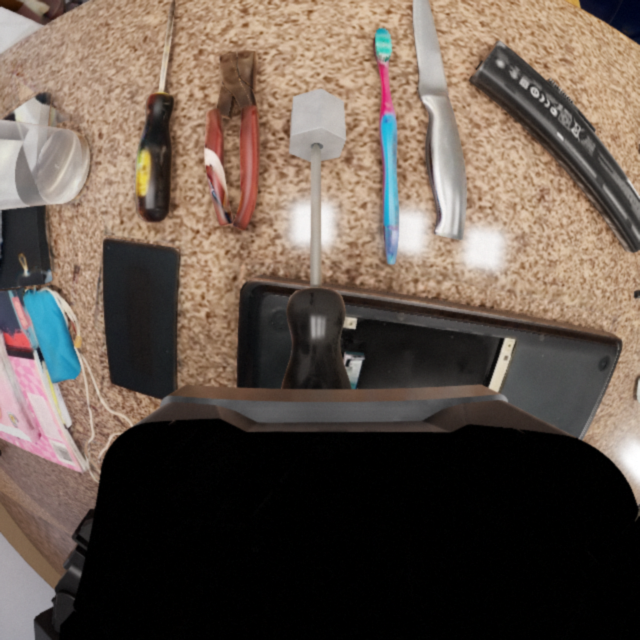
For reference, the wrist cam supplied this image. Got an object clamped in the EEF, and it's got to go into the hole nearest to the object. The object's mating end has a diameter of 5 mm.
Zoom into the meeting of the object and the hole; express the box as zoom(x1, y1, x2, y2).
zoom(250, 120, 350, 220)
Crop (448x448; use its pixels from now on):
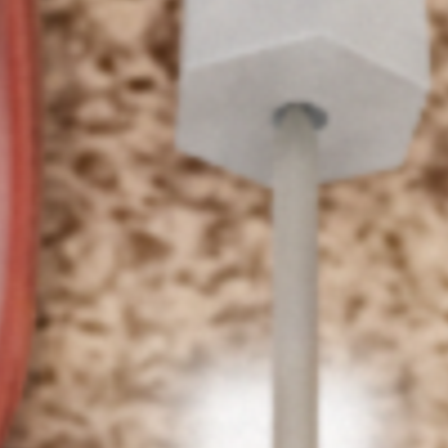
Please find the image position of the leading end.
[295, 106]
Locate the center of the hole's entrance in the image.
[299, 119]
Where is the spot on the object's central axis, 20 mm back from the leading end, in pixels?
[295, 248]
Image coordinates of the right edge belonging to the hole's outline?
[328, 119]
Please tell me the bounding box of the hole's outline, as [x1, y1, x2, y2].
[270, 102, 328, 135]
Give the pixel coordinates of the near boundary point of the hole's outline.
[299, 101]
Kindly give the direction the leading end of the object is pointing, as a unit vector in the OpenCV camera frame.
[-0.01, -1.00, 0.10]
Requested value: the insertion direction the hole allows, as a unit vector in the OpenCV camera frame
[-0.01, -0.99, 0.12]
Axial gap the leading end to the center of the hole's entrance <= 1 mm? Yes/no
Yes
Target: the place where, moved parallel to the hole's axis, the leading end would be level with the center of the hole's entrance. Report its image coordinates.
[295, 101]
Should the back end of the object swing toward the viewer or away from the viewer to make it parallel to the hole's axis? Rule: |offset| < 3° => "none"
none
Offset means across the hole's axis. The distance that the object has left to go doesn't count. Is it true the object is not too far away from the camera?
Yes
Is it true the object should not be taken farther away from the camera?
No
